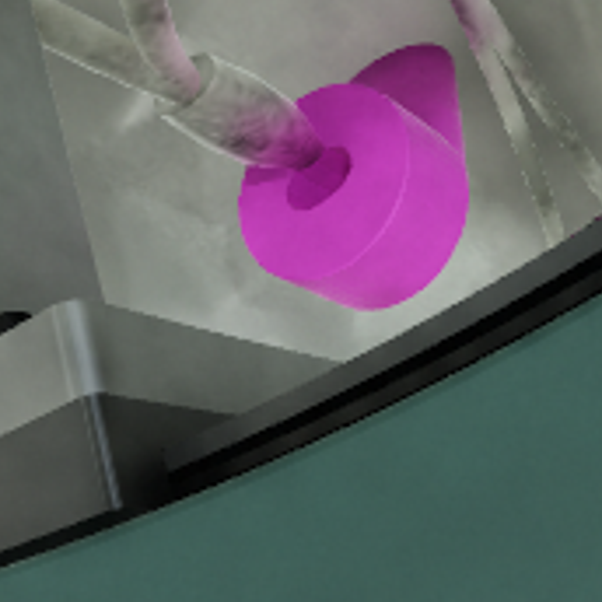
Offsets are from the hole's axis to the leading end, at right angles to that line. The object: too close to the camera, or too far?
Too far

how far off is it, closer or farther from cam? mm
farther, 4.1 mm

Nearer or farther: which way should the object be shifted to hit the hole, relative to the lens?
Nearer

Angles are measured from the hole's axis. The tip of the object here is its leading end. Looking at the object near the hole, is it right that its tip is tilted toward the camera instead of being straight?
No

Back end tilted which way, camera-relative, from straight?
Toward the camera.

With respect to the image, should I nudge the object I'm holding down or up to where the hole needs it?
down
